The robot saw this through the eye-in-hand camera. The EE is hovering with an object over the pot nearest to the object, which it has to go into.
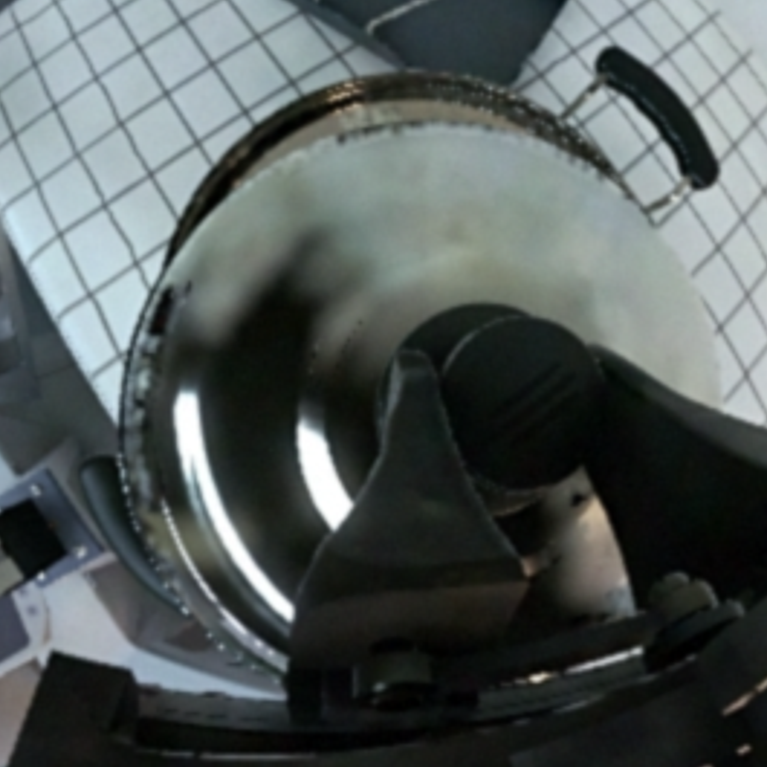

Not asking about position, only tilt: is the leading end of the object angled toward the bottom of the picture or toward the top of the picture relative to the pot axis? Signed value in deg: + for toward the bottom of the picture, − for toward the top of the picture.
8

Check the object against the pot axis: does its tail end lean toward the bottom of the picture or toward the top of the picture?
Up

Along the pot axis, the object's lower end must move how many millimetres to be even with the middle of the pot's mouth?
Hard to tell from nearly end-on: about 26 to 49 mm. A look from the side would help.

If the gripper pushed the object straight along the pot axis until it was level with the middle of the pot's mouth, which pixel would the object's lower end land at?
[425, 403]

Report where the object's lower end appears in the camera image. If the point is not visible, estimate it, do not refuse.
[445, 416]

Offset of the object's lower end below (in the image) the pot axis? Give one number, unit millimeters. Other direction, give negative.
31.3

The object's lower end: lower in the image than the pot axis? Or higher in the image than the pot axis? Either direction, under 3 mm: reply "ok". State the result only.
Lower

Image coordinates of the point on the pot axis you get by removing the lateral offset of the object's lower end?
[451, 321]

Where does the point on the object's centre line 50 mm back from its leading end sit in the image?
[492, 411]

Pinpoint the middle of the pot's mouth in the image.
[430, 326]
